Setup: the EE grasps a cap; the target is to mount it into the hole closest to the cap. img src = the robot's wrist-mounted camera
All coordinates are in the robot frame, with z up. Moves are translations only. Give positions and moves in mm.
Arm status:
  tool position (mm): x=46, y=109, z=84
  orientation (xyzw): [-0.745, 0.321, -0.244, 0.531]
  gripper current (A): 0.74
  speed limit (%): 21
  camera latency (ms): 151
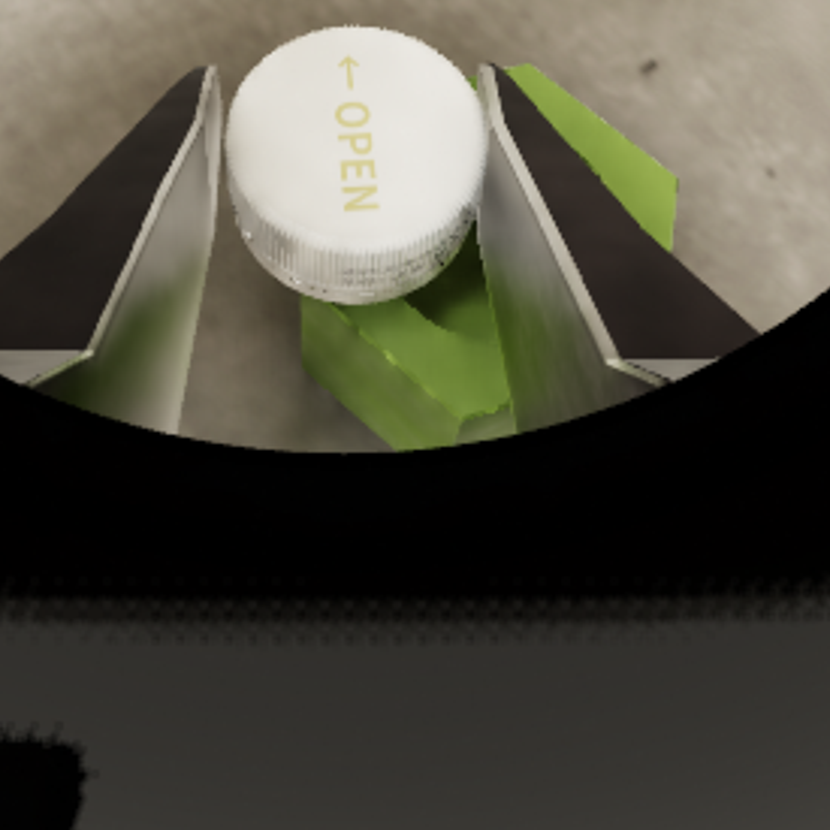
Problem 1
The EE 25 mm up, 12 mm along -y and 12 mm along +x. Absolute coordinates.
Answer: x=58, y=97, z=109
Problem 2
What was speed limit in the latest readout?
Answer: 21%
